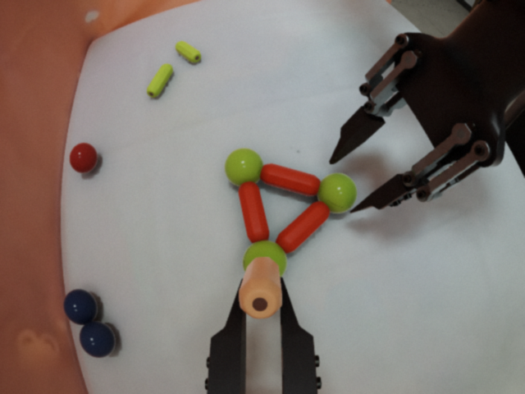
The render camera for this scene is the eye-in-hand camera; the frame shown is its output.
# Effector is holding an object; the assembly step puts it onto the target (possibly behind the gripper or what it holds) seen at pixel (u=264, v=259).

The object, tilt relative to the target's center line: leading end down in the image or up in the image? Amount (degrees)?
Up, 21 deg
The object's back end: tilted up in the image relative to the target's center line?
No
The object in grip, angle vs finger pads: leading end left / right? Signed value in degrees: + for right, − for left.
0
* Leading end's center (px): [264, 258]
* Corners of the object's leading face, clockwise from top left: [262, 237], [285, 257], [265, 278], [243, 259]
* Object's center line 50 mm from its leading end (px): [261, 282]
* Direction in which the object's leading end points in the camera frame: [0.03, 0.00, 1.00]
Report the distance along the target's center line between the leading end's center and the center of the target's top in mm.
Can't tell exactly from nearly end-on: about 4 to 24 mm. A side view would help.
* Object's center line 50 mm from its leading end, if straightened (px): [261, 246]
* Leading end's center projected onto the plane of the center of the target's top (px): [264, 260]
